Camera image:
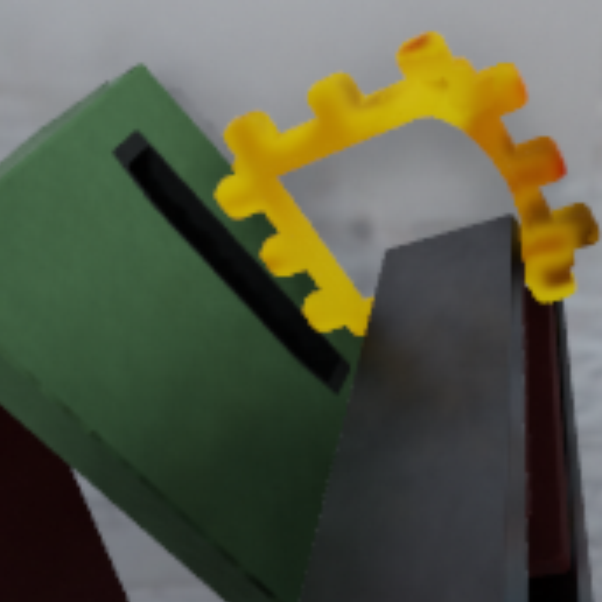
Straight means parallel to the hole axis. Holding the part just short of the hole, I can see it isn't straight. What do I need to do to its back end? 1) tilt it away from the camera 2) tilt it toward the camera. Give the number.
2
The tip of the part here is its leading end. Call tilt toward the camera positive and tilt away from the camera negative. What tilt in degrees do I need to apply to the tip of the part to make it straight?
-18.1°
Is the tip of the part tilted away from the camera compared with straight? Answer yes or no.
no
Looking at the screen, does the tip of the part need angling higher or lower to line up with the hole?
Higher
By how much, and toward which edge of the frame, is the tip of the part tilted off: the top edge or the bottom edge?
4.7° toward the bottom edge
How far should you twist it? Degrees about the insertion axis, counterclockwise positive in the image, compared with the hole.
-1.7
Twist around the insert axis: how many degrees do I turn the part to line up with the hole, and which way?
1.7°, clockwise
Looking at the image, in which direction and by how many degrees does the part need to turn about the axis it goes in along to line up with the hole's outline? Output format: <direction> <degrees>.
clockwise 1.7
